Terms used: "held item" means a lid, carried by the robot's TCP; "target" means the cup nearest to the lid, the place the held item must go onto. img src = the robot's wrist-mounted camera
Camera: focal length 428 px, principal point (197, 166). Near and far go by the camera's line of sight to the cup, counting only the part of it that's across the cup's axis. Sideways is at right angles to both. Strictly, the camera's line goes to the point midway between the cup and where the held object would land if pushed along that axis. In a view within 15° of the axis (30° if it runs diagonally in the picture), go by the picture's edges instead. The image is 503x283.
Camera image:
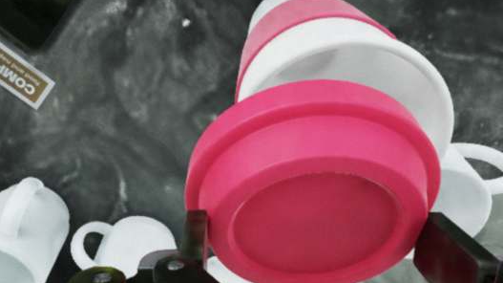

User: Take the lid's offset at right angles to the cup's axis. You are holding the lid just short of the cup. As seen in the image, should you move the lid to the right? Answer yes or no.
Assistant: Yes

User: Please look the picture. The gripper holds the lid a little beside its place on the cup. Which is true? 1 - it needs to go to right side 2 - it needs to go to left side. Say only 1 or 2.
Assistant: 1

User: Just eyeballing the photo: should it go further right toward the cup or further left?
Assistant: It should go further right.

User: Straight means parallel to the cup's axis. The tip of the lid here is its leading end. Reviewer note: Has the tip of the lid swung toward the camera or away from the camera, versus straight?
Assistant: The tip has swung 9° toward the camera.

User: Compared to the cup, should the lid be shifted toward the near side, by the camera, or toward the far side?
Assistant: Toward the near side, 4 mm.

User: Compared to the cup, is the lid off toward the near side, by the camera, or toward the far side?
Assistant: Toward the far side, 4 mm.

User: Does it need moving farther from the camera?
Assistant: No.
